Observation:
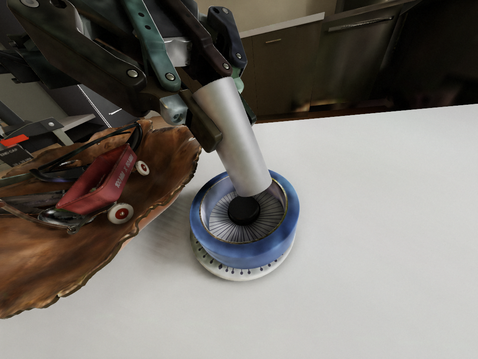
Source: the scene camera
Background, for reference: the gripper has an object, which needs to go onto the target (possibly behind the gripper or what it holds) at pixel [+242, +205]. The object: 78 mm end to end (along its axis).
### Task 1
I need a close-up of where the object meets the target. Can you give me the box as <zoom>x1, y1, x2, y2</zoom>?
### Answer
<zoom>130, 30, 320, 220</zoom>
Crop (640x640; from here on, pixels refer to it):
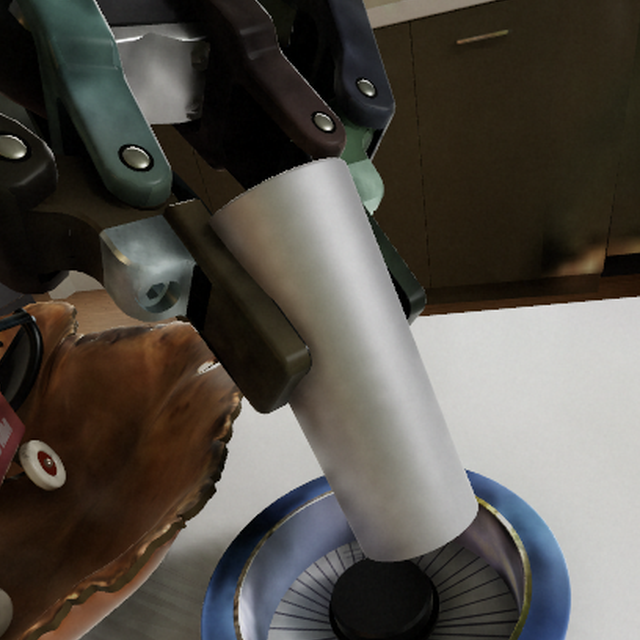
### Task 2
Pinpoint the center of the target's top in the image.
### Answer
(380, 591)
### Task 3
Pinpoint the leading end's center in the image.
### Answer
(418, 524)
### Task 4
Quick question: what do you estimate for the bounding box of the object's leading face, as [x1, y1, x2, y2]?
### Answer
[361, 492, 478, 561]
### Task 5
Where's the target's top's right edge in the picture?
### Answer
(430, 582)
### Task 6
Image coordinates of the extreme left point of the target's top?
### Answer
(329, 600)
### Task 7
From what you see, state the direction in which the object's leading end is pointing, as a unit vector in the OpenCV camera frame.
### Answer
[0.40, 0.84, 0.35]
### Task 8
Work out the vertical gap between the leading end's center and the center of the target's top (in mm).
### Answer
25.0 mm
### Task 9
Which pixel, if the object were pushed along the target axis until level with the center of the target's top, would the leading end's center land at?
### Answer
(426, 584)
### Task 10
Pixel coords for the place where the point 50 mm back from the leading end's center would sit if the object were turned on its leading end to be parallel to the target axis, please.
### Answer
(392, 339)
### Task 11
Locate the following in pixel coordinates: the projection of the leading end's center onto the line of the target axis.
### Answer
(365, 532)
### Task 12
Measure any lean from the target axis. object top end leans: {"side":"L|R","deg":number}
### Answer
{"side":"L","deg":12.9}
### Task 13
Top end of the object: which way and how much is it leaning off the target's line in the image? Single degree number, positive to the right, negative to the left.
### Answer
-12.9°
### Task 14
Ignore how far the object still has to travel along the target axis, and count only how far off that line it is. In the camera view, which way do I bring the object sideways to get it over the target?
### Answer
To the left
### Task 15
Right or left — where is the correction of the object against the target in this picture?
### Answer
Left
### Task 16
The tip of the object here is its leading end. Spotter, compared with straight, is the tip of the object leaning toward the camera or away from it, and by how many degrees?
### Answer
Toward the camera, 20.7°
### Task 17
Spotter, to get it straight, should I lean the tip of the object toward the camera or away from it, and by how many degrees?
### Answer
Away from the camera, 20.7°
